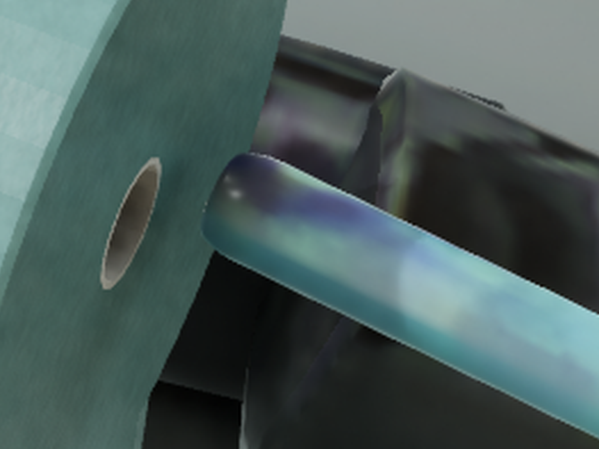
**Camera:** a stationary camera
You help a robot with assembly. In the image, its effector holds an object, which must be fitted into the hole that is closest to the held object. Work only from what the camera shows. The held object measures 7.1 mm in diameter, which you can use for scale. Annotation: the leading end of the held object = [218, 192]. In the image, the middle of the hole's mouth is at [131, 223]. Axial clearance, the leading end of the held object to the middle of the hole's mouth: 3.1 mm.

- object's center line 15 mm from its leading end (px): [423, 291]
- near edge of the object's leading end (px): [209, 188]
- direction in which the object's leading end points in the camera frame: [-0.88, -0.43, 0.21]
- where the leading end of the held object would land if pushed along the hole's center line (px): [175, 175]
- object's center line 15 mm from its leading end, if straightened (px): [428, 274]
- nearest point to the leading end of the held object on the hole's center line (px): [174, 240]
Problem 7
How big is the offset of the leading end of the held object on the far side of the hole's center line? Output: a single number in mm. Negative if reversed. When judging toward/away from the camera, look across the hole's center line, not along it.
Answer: 6.9
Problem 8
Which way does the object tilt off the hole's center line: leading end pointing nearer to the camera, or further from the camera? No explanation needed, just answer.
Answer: nearer
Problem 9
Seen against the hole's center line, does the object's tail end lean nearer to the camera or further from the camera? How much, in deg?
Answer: 2° further
